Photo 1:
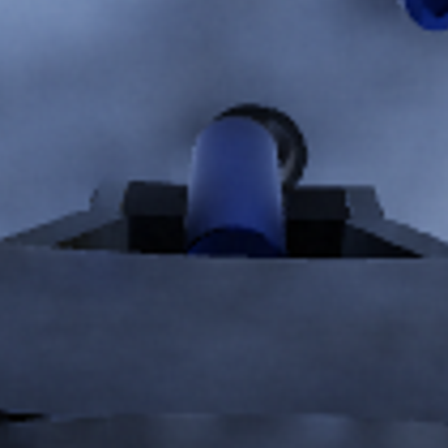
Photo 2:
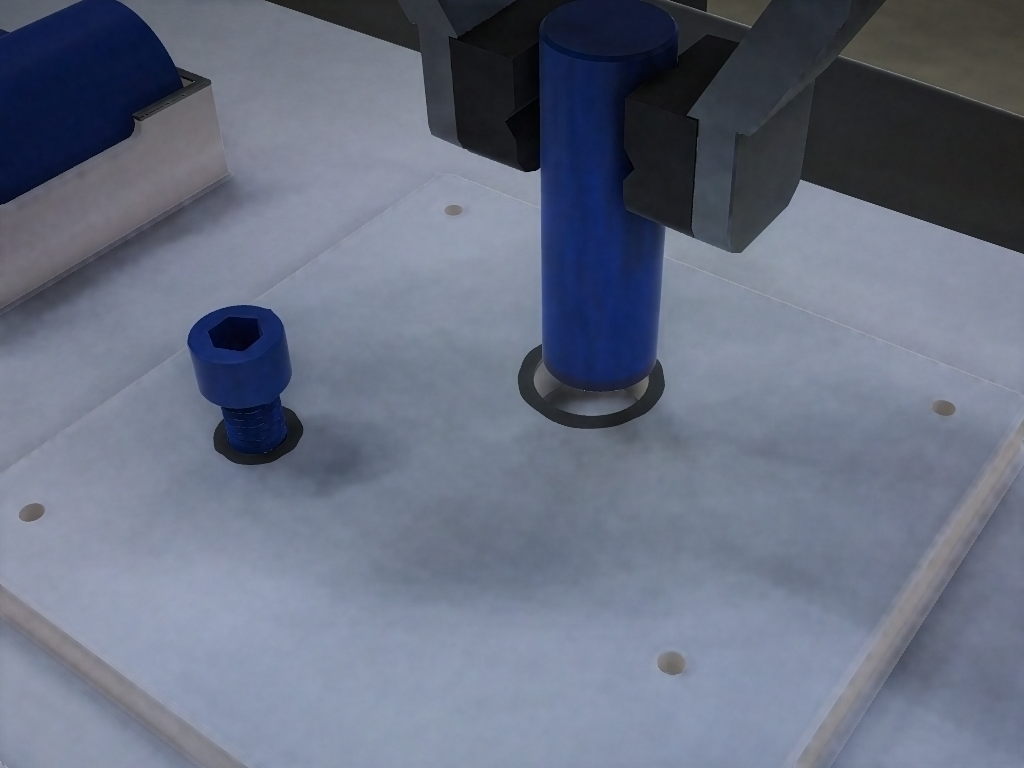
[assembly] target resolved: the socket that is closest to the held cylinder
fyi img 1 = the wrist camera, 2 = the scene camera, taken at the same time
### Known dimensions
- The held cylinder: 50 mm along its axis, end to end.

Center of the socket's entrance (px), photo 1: (253, 156)
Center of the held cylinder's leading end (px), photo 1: (234, 154)
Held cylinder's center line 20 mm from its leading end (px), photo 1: (234, 195)
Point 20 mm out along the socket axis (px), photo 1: (255, 196)
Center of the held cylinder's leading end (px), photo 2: (599, 356)
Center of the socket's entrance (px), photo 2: (590, 377)
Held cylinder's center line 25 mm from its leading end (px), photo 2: (603, 207)
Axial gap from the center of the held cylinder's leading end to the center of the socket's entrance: 8.2 mm
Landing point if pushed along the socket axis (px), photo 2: (598, 400)
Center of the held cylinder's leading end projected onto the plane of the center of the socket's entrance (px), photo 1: (234, 139)
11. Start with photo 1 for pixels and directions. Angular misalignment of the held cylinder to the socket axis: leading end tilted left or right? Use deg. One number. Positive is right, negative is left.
0
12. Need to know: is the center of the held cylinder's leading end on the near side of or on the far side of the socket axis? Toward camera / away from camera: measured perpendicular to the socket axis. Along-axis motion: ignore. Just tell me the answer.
Near side
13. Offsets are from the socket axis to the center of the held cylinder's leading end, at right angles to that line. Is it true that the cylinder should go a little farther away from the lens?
Yes
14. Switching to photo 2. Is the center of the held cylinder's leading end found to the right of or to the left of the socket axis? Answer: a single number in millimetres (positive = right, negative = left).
1.1
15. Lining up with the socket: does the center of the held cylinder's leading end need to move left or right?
Left
